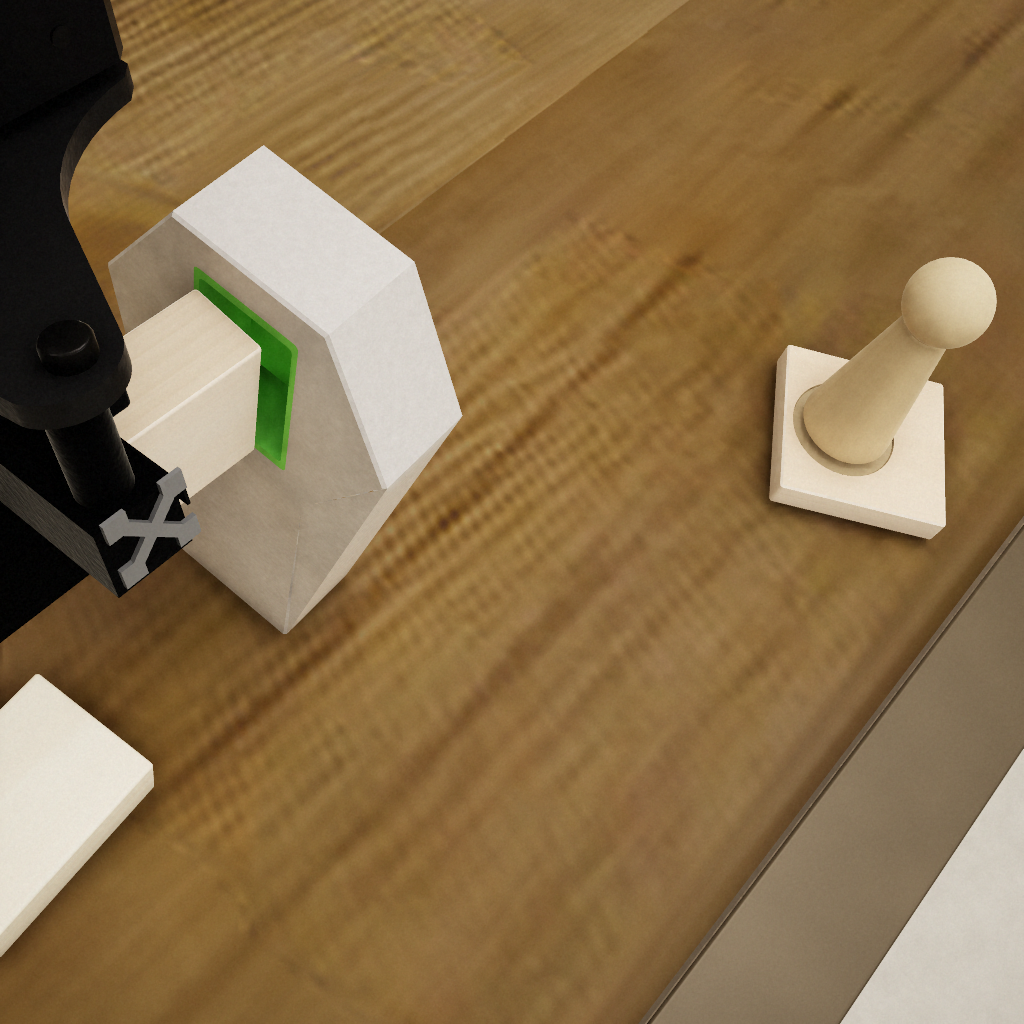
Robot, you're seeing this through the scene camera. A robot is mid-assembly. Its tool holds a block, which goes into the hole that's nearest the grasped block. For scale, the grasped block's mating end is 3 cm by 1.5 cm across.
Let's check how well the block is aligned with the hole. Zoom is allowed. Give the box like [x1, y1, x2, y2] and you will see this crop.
[70, 140, 430, 500]
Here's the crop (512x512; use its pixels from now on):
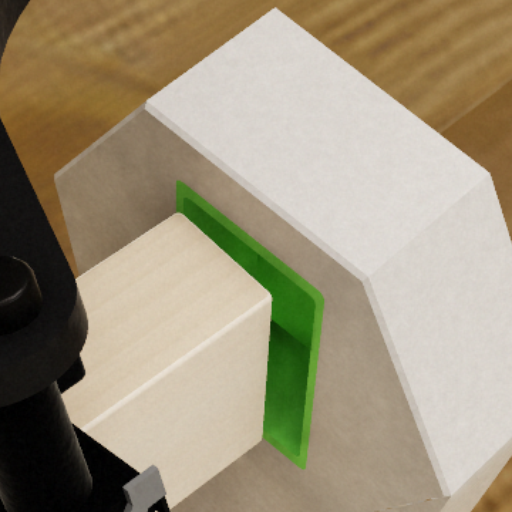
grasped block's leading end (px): (224, 330)
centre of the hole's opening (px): (244, 334)
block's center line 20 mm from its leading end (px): (86, 427)
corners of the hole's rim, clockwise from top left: (183, 194), (316, 300), (299, 458), (183, 364)
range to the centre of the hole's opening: 22.6 cm
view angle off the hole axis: 65.4°
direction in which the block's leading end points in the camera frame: [0.65, -0.58, 0.48]
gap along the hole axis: 2.6 mm
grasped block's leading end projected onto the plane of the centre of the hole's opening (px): (240, 316)
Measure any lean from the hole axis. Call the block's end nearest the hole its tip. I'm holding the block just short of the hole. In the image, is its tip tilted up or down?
Down
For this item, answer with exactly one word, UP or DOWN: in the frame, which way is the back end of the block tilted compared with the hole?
UP
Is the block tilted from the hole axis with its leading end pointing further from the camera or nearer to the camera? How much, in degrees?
nearer, 0.9°
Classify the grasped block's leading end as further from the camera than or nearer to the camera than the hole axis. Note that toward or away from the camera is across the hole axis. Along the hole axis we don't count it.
nearer
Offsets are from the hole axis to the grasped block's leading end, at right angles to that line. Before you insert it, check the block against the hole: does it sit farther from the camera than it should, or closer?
Closer
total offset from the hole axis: 2.9 mm
